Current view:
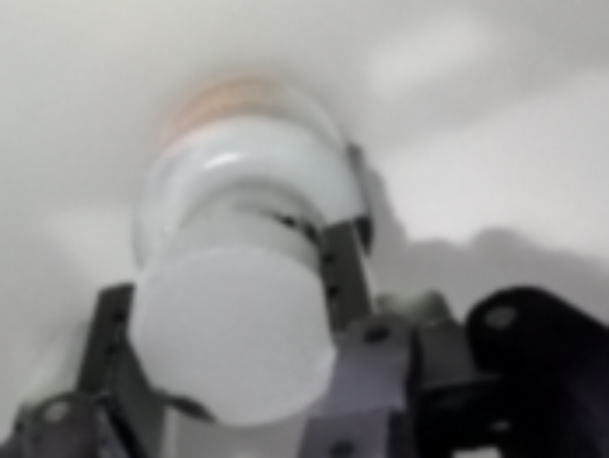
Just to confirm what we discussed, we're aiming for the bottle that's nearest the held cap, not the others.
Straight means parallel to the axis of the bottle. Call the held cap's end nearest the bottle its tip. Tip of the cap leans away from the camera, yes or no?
No
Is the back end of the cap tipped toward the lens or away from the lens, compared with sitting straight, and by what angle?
Away from the lens, 9°
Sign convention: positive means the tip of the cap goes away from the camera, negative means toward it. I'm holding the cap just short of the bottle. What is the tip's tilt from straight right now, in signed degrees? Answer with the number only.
-9
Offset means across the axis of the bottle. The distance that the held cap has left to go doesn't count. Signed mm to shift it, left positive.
-3.0 mm
